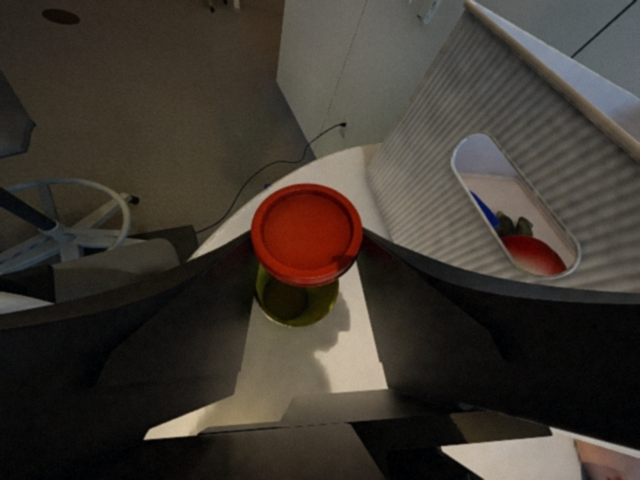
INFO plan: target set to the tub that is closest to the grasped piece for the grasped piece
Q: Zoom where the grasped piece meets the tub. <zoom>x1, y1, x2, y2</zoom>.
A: <zoom>150, 160, 390, 400</zoom>
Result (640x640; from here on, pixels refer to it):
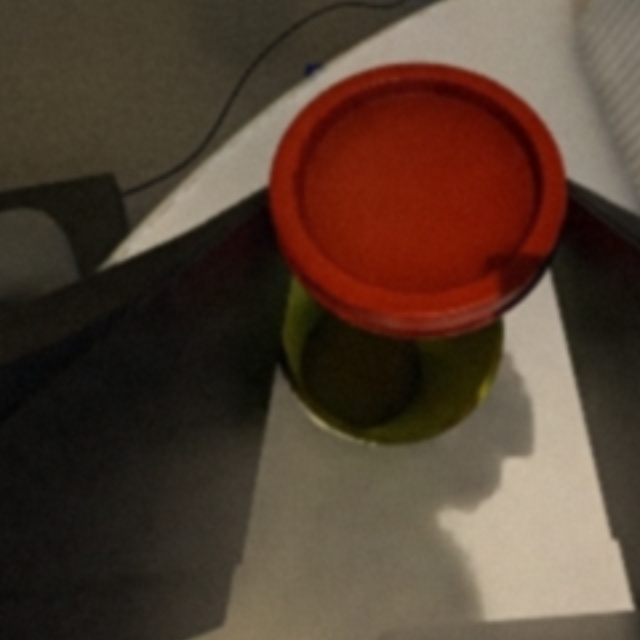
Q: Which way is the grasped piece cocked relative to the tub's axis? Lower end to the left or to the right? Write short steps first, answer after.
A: Lower end at (421, 196)
10 mm back along its center line: (421, 170)
If it were straight, that would be at (434, 171)
The difference has a component of 13.2 px to the left
At about 5.2 px/mm, that's 13.2 / 5.2 = 2.5 mm
Its back end leans asin(2.5 / 10) = 14° that way, so its lower end points to the right
Answer: Right
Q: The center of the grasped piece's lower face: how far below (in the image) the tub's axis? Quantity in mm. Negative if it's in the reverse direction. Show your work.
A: Lower end at (421, 196), tub at (395, 316)
Gap along the axis ≈ 23.9 mm
Pushed straight on, it lands at (396, 243)
Its miss has a component of 73.1 px toward the top of the picture
Scale that way ≈ 4.02 px/mm
Offset = 73.1 / 4.02 = 18.2 mm
Answer: -18.2
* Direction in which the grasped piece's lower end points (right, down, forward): [-0.05, 0.47, 0.88]
